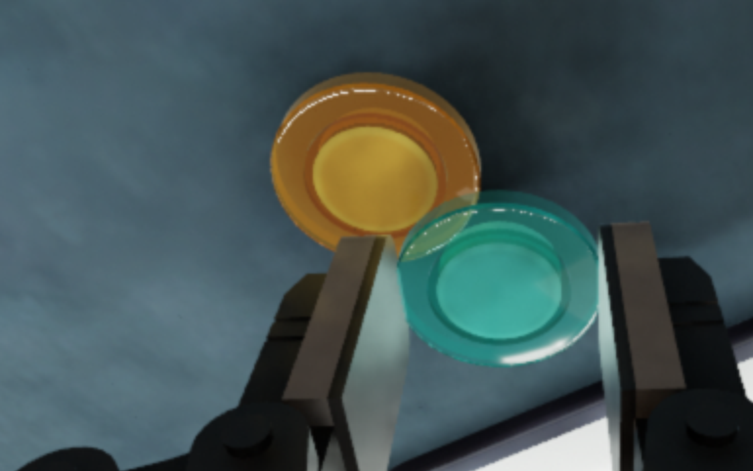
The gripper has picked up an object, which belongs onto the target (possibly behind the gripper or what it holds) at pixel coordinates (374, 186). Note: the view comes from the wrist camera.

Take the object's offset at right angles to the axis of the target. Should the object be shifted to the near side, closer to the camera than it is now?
Yes
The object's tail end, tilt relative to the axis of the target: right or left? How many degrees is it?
0°
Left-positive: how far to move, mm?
20 mm
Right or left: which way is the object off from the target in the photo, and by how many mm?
Right, 20 mm
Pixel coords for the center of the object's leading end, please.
[499, 270]
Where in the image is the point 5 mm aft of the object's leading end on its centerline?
[498, 291]
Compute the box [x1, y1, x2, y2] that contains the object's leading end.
[398, 184, 601, 343]
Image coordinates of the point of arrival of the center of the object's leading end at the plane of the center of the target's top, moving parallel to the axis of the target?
[500, 253]
